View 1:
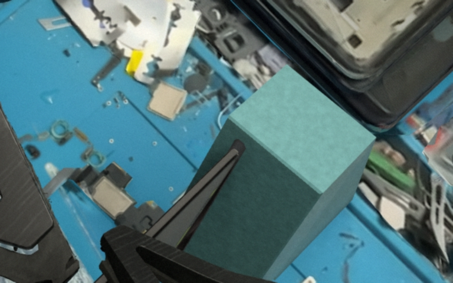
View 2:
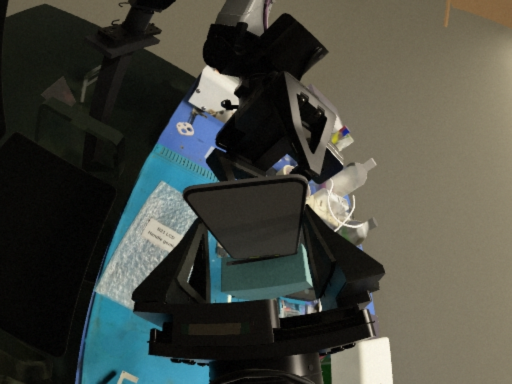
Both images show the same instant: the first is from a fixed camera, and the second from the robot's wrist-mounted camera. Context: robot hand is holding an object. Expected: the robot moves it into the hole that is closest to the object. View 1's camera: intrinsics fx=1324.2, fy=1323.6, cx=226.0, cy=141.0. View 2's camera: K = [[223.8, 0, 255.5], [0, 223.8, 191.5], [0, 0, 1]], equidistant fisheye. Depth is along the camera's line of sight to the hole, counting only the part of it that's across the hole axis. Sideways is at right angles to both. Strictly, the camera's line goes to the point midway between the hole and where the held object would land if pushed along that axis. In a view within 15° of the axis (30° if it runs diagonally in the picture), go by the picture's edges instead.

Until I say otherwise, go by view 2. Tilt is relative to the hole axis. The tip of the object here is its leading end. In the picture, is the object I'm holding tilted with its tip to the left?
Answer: Yes
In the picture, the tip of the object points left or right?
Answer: left
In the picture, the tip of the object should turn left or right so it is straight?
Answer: right
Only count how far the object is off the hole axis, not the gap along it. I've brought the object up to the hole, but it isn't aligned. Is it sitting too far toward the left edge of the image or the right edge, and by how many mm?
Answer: The right edge, 8.1 mm
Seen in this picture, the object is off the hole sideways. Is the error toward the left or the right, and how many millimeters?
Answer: Toward the right, 8.1 mm
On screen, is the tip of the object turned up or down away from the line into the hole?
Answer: up
